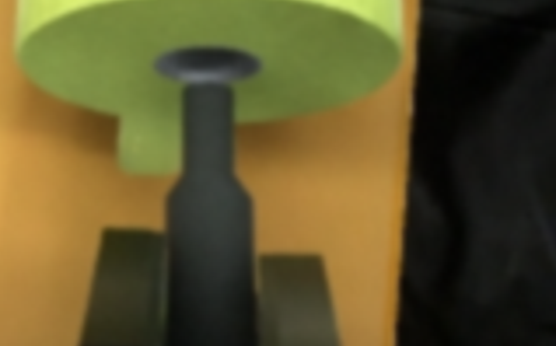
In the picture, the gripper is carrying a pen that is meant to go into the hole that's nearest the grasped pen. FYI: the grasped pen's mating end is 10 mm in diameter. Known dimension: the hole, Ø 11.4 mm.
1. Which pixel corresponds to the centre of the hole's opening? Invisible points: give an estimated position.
(207, 65)

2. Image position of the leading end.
(207, 90)

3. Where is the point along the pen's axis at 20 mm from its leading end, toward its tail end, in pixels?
(208, 265)

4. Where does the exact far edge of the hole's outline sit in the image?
(207, 82)

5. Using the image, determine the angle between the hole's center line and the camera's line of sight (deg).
70°

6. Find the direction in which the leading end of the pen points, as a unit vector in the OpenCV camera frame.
[0.02, -0.90, 0.44]

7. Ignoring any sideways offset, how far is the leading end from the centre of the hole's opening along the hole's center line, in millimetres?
2.3 mm

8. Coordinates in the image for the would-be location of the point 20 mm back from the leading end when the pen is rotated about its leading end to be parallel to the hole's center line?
(208, 265)

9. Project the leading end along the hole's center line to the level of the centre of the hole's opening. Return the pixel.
(207, 71)

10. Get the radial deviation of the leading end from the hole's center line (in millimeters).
2.0 mm

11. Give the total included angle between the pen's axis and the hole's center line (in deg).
1°
